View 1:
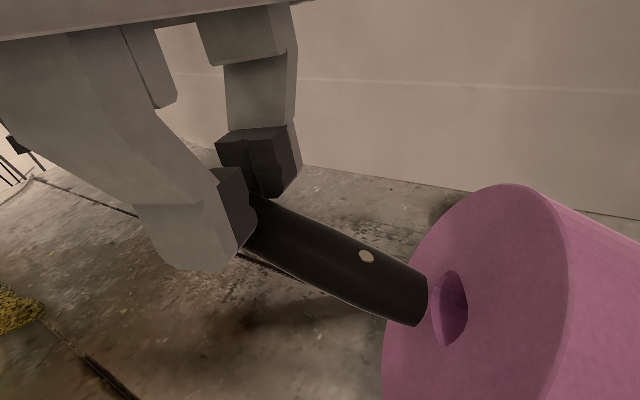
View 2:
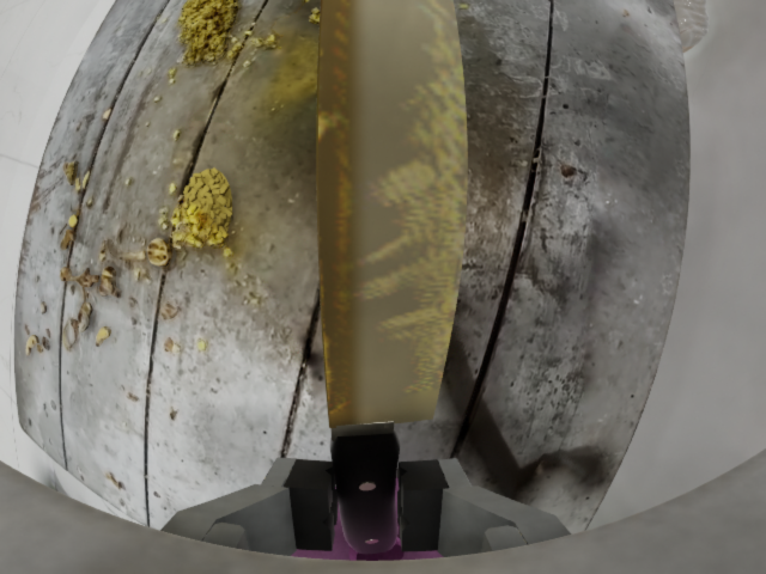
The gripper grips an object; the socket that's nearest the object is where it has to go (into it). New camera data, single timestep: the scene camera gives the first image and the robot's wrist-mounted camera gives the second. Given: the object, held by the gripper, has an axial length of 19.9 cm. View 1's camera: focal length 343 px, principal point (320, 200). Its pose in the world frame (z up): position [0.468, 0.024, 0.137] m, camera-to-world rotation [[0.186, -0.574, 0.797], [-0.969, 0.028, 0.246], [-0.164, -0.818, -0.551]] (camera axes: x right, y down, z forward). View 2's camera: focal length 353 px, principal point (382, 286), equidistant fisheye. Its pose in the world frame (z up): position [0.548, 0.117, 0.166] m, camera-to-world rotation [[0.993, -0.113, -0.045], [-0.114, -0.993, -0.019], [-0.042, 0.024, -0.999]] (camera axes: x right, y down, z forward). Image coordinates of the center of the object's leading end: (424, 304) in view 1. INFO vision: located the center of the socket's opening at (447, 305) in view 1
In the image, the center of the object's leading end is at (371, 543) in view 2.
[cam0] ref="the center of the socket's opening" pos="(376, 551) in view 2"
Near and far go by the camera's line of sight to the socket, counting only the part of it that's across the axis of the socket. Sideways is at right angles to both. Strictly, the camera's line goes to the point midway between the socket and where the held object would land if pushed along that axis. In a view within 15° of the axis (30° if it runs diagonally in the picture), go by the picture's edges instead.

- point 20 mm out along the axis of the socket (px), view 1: (379, 274)
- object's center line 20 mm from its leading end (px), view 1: (354, 270)
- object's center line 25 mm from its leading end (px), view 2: (370, 519)
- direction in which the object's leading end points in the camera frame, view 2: [-0.01, 0.87, 0.49]
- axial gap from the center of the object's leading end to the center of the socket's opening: 5 mm
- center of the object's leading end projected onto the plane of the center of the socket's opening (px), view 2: (373, 546)
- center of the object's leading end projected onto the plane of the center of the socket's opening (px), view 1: (442, 312)
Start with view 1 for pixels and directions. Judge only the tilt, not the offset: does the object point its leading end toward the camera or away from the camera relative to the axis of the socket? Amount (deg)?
8 degrees toward
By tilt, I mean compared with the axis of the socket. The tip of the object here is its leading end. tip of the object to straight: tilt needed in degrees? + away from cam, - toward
+8°
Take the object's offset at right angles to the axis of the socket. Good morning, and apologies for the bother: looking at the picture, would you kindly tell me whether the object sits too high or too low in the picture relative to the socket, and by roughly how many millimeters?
Too low, by 2 mm
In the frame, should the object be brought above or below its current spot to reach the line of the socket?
Above
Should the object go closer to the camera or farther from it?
Closer
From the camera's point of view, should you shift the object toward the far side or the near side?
The near side
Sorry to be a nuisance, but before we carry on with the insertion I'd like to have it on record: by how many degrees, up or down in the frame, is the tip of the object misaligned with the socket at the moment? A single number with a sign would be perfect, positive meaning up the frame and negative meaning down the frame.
-2°
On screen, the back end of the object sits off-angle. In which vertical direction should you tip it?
Down
